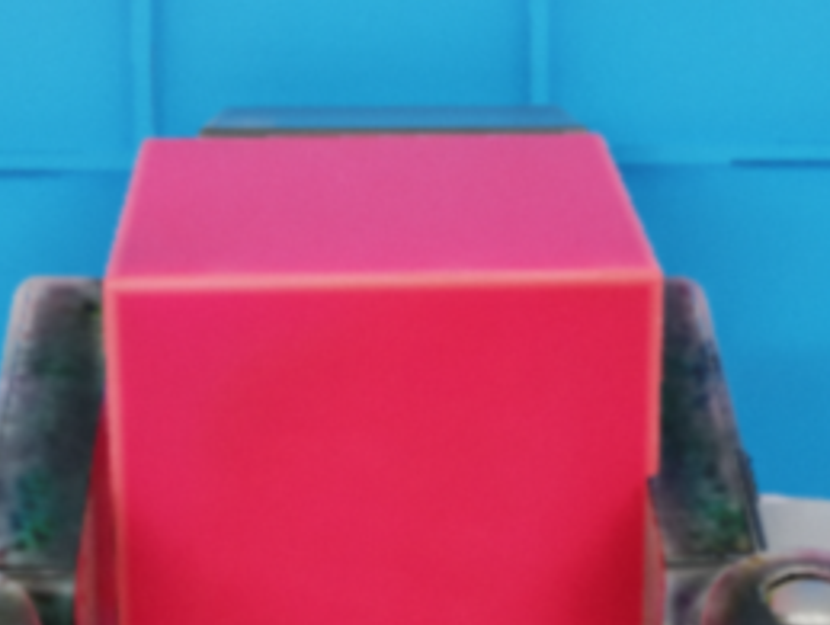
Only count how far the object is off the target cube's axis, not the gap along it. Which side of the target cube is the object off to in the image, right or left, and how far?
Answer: Left, 2 mm

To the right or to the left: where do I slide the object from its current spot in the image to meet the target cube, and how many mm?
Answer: To the right, 2 mm

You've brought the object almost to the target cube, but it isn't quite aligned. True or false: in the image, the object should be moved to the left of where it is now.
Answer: False

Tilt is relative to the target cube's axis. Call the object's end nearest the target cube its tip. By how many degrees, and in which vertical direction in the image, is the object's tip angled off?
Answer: 11° up

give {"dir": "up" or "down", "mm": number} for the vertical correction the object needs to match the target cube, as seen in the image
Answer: {"dir": "down", "mm": 2}
